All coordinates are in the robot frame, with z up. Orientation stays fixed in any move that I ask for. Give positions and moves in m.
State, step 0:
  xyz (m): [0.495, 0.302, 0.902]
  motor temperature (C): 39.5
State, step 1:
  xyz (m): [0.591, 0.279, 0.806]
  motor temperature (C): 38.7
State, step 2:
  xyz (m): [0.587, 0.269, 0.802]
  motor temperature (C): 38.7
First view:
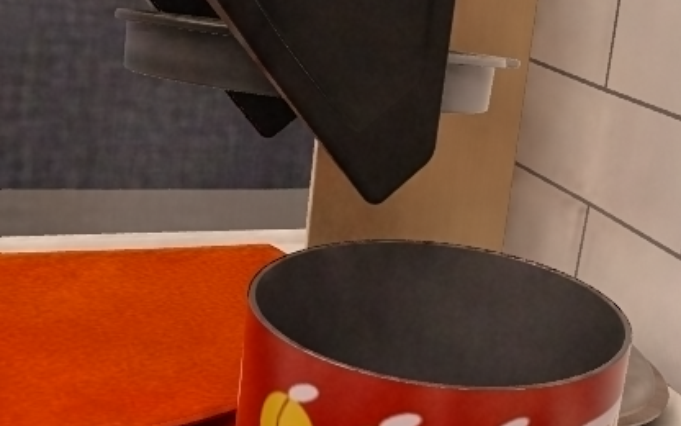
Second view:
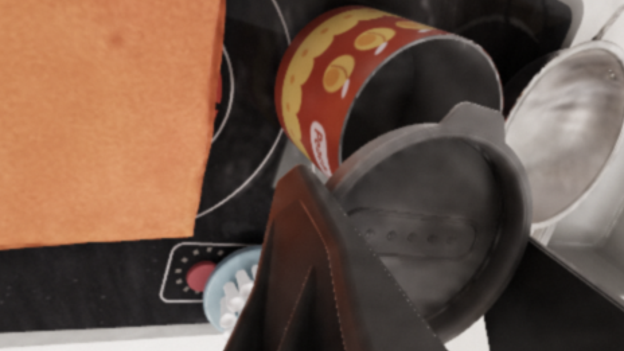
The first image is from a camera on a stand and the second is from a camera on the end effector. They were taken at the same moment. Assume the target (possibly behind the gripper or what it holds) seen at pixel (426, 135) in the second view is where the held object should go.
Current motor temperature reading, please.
38.7 C

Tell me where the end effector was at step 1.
[0.591, 0.279, 0.806]

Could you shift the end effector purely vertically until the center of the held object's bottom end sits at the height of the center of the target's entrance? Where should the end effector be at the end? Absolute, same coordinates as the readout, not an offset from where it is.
[0.587, 0.269, 0.771]
